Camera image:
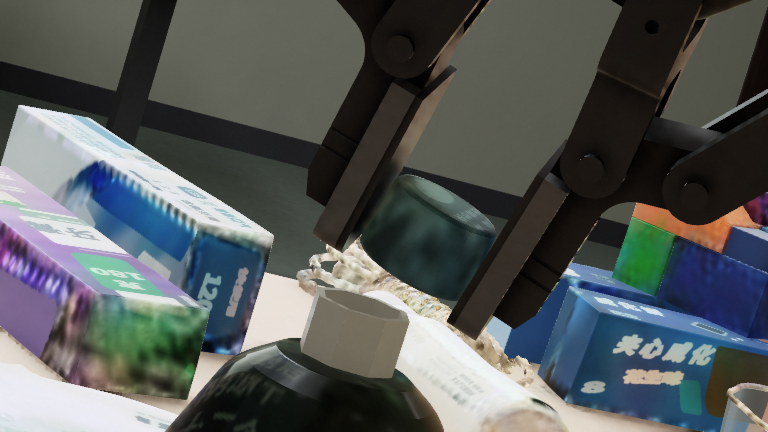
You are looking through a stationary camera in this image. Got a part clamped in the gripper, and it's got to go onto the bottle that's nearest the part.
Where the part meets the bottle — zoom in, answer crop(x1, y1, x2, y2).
crop(270, 142, 560, 432)
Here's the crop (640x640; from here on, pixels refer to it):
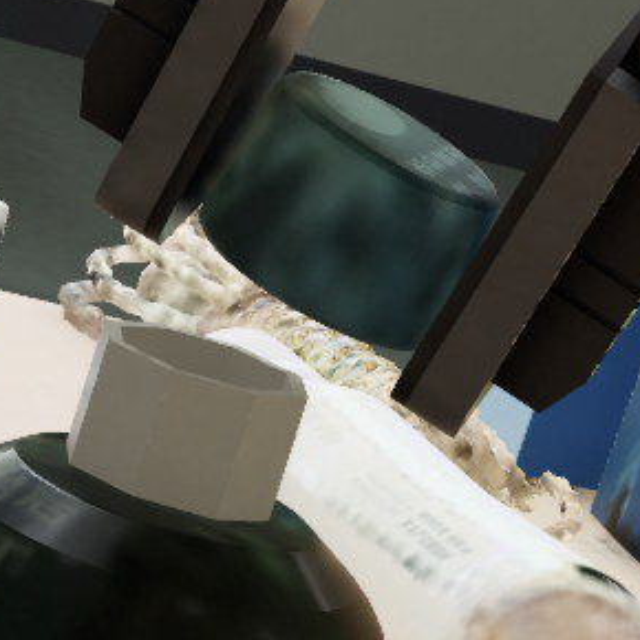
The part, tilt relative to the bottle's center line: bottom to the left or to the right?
Left
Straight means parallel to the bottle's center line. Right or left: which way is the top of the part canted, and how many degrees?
Right, 12 degrees
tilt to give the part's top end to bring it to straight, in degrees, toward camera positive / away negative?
-4°
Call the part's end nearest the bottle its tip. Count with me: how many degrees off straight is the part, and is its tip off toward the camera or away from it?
4 degrees, away from the camera.
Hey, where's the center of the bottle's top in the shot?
(206, 358)
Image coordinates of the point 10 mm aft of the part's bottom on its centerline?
(364, 187)
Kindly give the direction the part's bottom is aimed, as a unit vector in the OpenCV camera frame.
[-0.49, 0.84, 0.22]
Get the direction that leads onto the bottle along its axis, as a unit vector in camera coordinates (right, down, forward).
[-0.30, 0.94, 0.16]
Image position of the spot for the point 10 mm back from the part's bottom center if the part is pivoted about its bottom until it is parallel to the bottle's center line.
(342, 176)
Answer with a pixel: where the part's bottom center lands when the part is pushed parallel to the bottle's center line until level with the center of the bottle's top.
(276, 380)
